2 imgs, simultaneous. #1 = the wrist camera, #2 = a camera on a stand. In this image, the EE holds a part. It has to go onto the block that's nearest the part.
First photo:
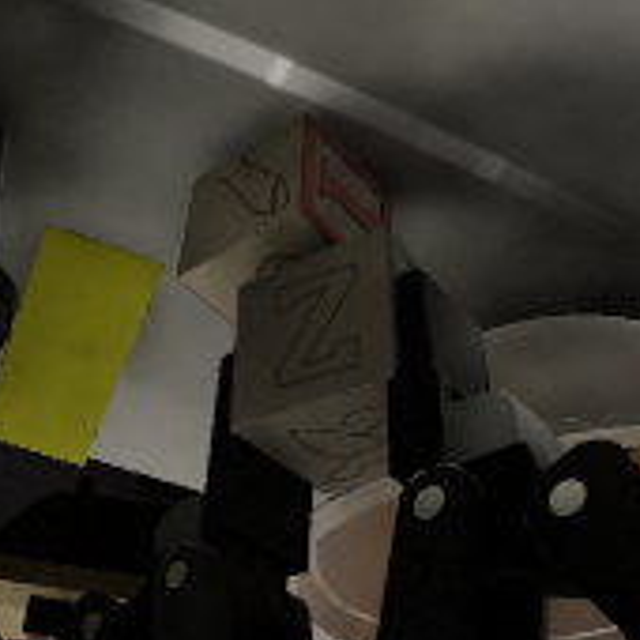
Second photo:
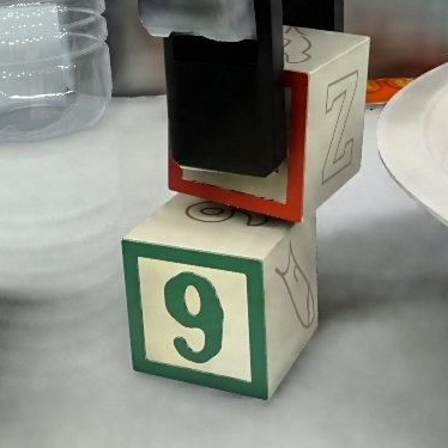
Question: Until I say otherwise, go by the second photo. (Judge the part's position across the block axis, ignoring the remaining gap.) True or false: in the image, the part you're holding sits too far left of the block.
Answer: False
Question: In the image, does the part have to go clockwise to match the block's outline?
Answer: No.
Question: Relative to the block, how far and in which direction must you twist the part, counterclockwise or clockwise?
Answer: Twist it 5° counterclockwise.
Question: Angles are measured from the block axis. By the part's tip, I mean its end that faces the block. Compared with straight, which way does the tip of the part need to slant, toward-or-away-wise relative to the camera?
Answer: Toward the camera
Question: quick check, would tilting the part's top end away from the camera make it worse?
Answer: no
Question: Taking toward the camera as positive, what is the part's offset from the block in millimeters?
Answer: -8.7 mm
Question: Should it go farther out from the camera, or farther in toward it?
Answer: Farther in toward the camera, 8.7 mm.
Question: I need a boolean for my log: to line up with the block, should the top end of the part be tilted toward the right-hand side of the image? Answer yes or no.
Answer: no
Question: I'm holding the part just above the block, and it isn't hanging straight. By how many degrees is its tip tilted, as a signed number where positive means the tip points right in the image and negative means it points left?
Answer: -4°
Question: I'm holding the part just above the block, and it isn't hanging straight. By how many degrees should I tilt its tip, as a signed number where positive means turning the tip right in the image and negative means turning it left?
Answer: 4°
